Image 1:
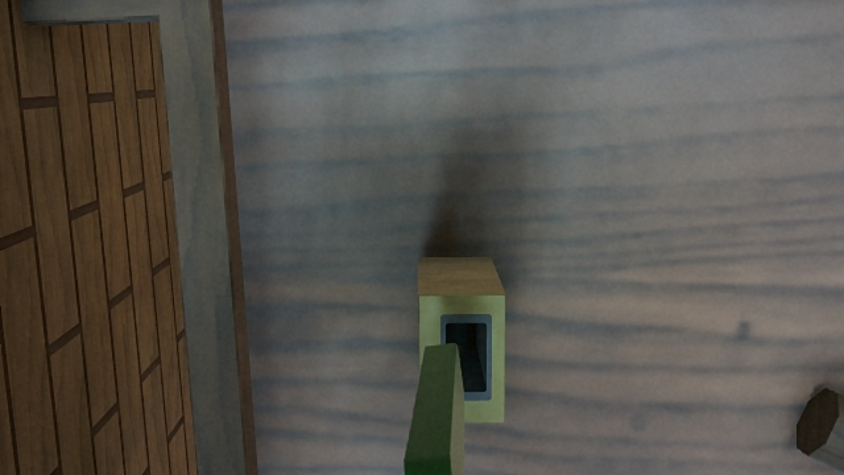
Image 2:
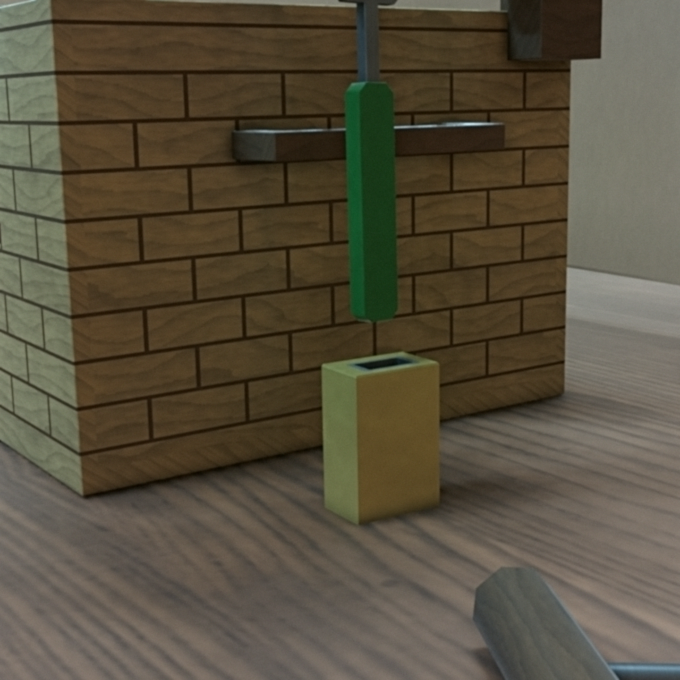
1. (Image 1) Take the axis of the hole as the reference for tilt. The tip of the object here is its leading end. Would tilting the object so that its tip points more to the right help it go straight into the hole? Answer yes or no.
no

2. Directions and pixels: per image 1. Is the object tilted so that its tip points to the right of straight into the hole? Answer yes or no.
yes

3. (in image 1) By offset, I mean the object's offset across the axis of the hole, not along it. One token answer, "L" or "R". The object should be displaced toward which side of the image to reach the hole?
R

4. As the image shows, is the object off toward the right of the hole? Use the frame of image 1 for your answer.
No

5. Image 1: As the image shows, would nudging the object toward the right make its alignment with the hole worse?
No

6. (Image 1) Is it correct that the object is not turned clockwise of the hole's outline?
Yes

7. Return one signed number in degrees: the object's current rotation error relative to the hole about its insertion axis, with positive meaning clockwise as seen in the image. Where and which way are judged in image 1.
-7

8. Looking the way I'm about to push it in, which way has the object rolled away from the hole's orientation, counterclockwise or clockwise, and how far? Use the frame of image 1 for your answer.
Counterclockwise, 7°.

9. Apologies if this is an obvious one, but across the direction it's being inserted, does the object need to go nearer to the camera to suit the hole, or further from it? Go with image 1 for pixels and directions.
further

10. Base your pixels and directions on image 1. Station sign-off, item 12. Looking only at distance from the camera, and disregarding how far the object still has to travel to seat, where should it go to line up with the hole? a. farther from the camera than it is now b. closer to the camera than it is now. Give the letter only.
a

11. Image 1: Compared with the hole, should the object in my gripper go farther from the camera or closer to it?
It should go farther from the camera.

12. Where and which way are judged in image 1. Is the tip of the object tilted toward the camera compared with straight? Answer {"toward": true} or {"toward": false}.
{"toward": false}

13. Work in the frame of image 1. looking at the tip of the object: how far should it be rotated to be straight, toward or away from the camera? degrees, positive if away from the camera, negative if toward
-2°

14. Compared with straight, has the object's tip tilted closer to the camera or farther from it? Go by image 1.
Farther from the camera.
